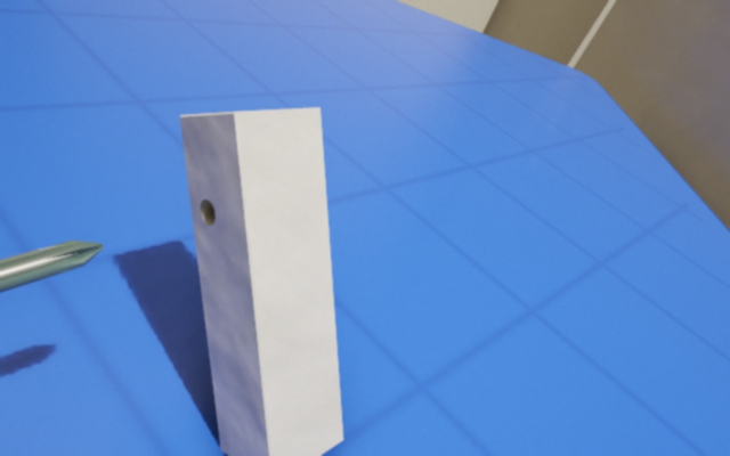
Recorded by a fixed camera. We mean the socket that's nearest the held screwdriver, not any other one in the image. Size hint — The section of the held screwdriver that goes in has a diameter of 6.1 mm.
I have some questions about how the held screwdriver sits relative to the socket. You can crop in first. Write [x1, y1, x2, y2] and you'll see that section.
[0, 60, 320, 380]
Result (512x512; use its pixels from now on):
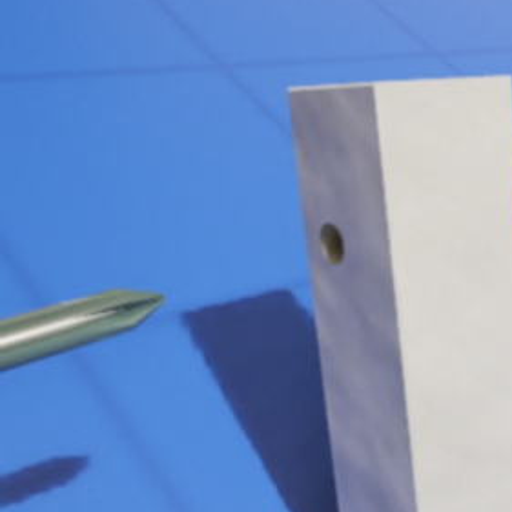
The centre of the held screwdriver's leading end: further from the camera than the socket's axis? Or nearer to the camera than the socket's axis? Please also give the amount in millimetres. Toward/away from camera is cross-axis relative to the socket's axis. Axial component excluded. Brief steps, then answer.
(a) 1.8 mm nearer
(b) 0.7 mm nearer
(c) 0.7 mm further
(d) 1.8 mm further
Leading end at (162, 297), socket at (331, 244)
Gap along the axis ≈ 28.0 mm
Pushed straight in, it lands at (340, 259)
Its miss has a component of 5.8 px nearer to the camera
Scale that way ≈ 3.27 px/mm
Offset = 5.8 / 3.27 = 1.8 mm
=> a
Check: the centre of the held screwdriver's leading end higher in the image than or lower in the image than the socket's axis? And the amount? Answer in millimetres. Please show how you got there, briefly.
Leading end at (162, 297), socket at (331, 244)
Gap along the axis ≈ 28.0 mm
Pushed straight in, it lands at (340, 259)
Its miss has a component of 17.0 px toward the bottom of the picture
Scale that way ≈ 6.27 px/mm
Offset = 17.0 / 6.27 = 2.7 mm
=> 2.7 mm lower
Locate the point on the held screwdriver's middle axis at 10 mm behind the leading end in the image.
(84, 321)
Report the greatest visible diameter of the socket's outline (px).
44
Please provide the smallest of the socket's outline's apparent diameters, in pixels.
23
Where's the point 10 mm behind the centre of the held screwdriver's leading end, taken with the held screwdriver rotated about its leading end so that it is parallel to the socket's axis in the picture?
(83, 314)
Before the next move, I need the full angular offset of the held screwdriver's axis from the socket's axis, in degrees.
6
